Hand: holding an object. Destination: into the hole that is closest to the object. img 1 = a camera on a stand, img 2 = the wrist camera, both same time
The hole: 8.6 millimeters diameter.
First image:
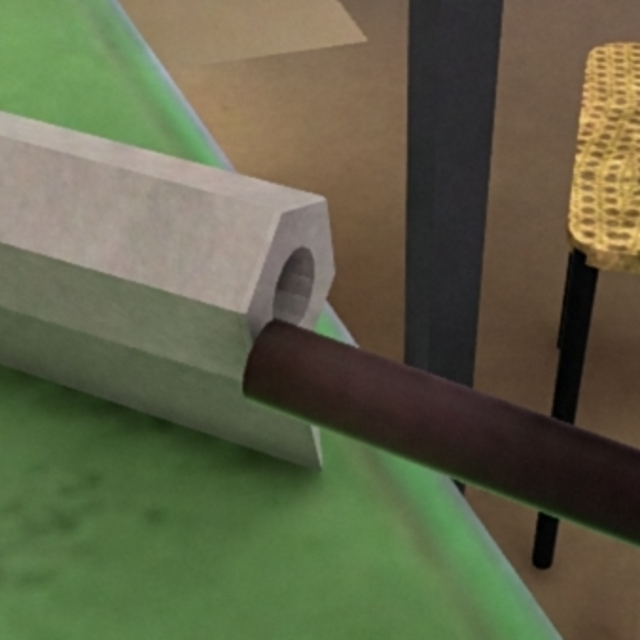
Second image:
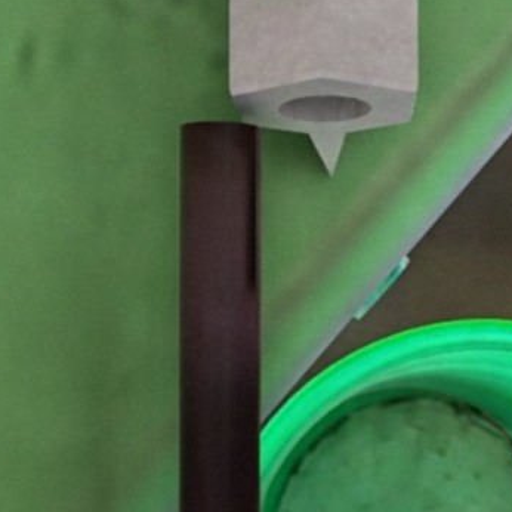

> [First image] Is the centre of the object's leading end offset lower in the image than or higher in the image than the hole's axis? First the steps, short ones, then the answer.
Leading end at [263, 359], hole at [294, 291]
Gap along the axis ≈ 1.9 mm
Pushed straight in, it lands at [243, 353]
Its miss has a component of 73.9 px down in the image
Scale that way ≈ 11.22 px/mm
Offset = 73.9 / 11.22 = 6.6 mm
=> lower

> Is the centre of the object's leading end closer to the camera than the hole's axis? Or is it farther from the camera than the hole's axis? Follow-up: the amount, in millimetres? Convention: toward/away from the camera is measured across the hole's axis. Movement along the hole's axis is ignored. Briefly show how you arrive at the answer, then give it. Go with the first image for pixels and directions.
The first image: leading end at [263, 359], hole at [294, 291]
The second image: leading end at [219, 128], hole at [324, 109]
Let g be the gap along the axis, d the offset away from the first image's camera, and s the offset downward in the first image
s ≈ 6.6 mm
In the first image it looks -1.0 mm out along the axis: 0.92 g + 0.39 d - 0.01 s = -1.0
In the second image it looks -9.5 mm across the axis (right is positive): 0.66 d - 0.75 s = -9.5
Solving: g = 1.9 mm, d = -6.9 mm
=> 6.9 mm closer

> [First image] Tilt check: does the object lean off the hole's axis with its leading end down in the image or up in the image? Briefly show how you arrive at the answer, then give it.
Leading end at [263, 359]
30 mm back along its center line: [593, 481]
If it were straight, that would be at [599, 461]
The difference has a component of 21.6 px down in the image
At about 12.32 px/mm, that's 21.6 / 12.32 = 1.8 mm
Its back end leans asin(1.8 / 30) = 3° that way, so its leading end points up in the image
=> up

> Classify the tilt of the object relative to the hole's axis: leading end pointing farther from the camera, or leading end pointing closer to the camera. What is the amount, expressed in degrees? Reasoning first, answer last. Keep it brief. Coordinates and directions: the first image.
Leading end at [263, 359]
30 mm back along its center line: [593, 481]
If it were straight, that would be at [599, 461]
The difference has a component of 1.9 px farther from the camera
At about 1.17 px/mm, that's 1.9 / 1.17 = 1.6 mm
Its back end leans asin(1.6 / 30) = 3° that way, so its leading end points closer to the camera
=> 3 degrees closer

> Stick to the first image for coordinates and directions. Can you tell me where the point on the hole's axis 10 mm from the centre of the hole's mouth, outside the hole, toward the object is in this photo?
[394, 320]

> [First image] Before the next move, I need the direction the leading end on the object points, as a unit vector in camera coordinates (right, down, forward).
[-0.93, -0.35, 0.15]

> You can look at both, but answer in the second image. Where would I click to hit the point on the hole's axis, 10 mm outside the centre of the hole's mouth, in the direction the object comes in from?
[324, 218]

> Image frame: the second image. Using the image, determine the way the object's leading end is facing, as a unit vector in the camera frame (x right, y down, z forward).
[0.01, -1.00, -0.06]

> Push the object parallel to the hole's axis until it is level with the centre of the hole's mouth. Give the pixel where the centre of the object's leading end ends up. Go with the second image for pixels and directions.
[219, 107]
